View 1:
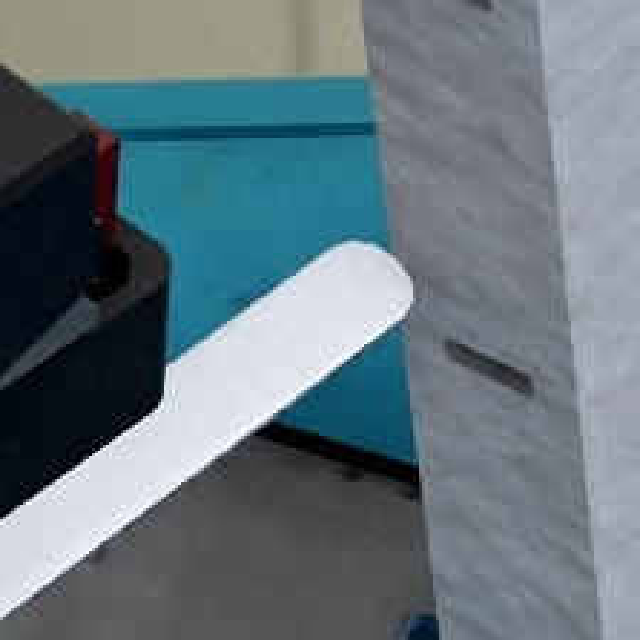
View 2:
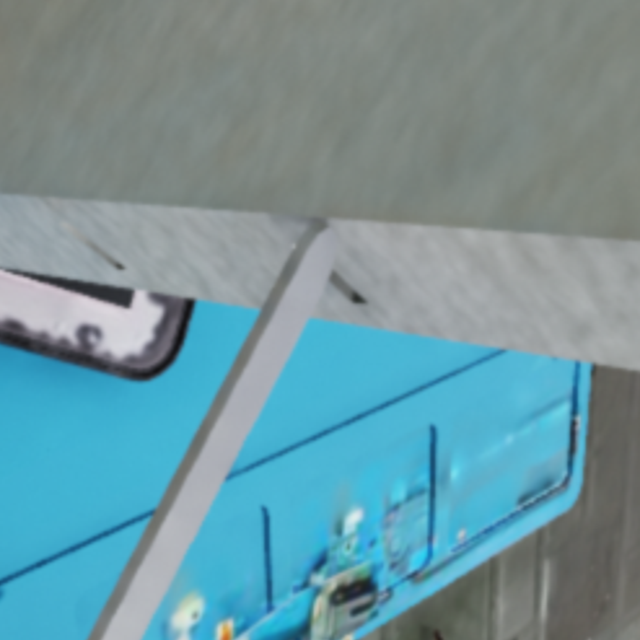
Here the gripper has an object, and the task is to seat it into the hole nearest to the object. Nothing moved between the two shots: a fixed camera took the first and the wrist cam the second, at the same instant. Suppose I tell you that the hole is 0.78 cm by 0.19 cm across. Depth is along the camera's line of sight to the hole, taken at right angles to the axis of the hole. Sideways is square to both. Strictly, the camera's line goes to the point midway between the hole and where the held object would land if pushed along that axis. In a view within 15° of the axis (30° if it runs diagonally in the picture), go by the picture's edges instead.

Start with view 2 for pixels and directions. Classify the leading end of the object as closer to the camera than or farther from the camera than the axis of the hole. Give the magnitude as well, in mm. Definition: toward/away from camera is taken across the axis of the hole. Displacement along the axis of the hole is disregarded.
closer, 9.1 mm
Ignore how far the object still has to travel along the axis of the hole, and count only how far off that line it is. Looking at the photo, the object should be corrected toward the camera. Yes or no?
No
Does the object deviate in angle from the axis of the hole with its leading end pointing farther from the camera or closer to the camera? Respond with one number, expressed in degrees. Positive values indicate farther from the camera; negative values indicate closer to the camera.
-1
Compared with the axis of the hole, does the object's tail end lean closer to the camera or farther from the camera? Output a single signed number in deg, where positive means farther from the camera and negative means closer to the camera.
1
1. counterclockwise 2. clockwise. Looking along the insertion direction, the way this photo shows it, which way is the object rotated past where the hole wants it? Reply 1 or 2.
2
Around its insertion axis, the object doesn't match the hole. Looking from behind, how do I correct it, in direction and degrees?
Counter-clockwise by 31°
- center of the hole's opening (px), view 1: (489,367)
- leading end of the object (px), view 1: (396,263)
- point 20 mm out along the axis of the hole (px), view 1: (278,523)
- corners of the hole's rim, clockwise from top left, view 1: (444,335), (532,377), (534,400), (446,358)
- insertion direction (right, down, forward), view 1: [0.61, -0.50, 0.61]
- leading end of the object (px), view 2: (329,230)
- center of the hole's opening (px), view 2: (331,275)
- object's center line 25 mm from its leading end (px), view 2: (151,571)
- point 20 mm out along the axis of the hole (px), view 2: (206,519)
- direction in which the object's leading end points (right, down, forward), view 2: [0.46, -0.88, 0.10]
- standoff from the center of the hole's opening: 0.4 mm
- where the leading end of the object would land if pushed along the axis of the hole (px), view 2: (332,225)
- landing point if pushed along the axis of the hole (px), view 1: (401,260)
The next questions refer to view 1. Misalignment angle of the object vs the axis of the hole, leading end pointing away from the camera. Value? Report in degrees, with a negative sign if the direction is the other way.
0
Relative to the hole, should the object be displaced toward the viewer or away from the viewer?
Toward the viewer
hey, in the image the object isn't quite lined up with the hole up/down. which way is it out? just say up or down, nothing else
up
